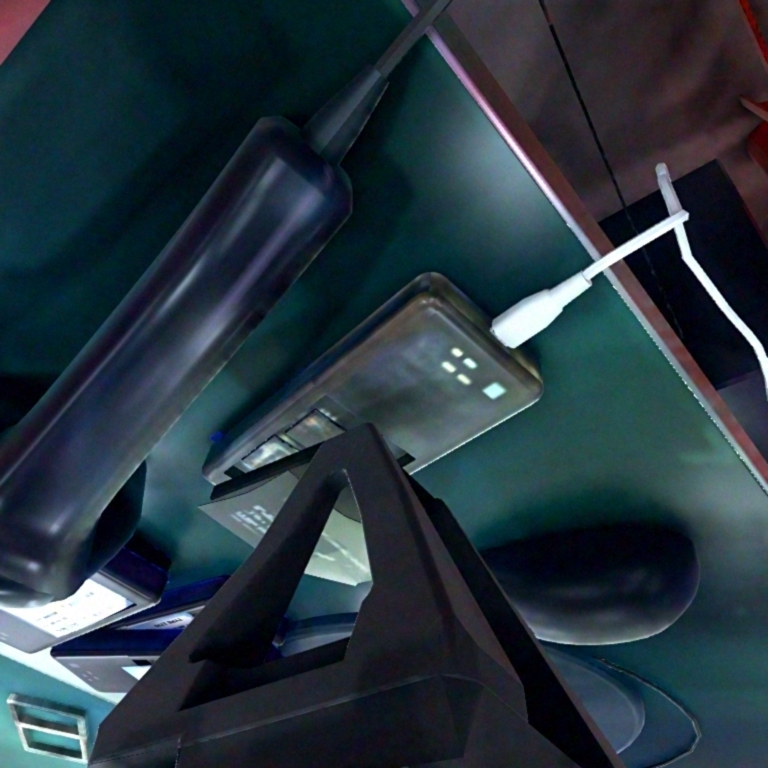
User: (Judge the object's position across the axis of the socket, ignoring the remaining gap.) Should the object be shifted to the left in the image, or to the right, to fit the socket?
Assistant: It should be shifted to the left.
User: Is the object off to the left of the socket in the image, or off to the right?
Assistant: It's off to the right.
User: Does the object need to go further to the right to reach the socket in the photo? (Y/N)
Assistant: N
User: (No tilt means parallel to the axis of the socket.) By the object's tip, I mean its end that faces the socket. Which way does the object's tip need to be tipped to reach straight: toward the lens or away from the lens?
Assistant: Away from the lens, by 2°.
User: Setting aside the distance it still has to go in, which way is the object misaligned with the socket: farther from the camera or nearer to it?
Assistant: Nearer
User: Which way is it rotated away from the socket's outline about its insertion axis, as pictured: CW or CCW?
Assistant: CW
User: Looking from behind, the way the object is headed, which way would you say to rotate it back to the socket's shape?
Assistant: Counterclockwise.
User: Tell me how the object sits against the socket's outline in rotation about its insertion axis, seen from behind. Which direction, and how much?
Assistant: Clockwise, 11 degrees
